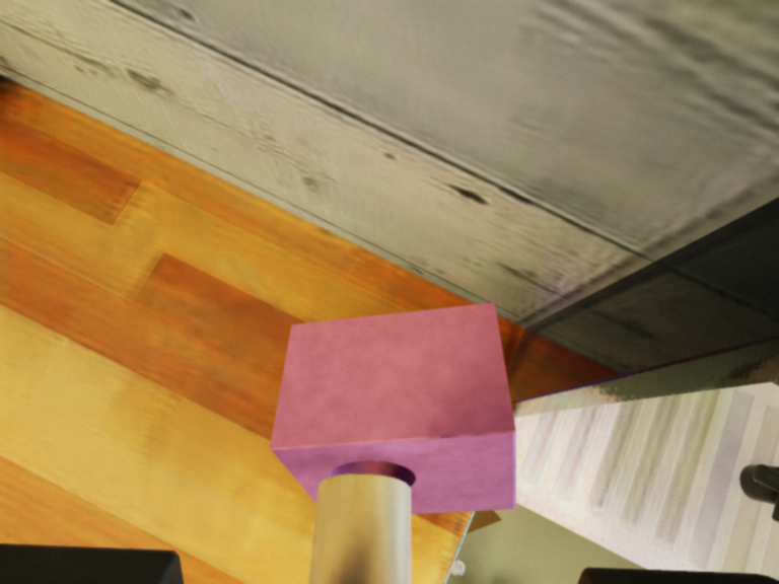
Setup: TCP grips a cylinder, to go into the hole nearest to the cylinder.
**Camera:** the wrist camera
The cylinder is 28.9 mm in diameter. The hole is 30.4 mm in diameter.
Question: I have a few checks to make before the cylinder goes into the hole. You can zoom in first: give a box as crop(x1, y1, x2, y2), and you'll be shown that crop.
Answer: crop(230, 334, 480, 584)
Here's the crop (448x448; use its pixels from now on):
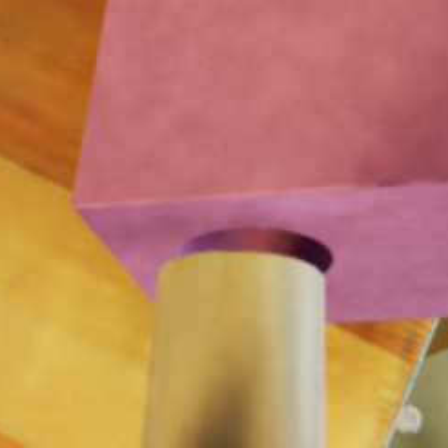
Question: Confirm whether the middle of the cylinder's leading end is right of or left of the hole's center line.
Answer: Left
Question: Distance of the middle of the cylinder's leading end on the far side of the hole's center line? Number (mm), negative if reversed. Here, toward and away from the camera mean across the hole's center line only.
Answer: -18.1
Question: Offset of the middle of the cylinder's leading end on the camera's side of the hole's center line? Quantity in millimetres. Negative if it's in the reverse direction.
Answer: 18.1
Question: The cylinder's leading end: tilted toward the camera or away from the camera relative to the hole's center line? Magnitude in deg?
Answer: Toward, 5°
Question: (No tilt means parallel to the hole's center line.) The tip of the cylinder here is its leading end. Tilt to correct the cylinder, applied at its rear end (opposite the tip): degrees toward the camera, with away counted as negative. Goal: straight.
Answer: 5°
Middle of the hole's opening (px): (255, 259)
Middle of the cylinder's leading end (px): (241, 273)
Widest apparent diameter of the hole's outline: 154 px
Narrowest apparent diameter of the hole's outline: 60 px
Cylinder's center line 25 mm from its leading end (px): (233, 437)
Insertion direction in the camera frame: [0.01, -0.75, 0.66]
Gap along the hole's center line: 9.7 mm
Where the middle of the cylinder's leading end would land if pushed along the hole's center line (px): (244, 220)
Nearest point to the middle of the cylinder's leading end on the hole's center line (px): (254, 310)
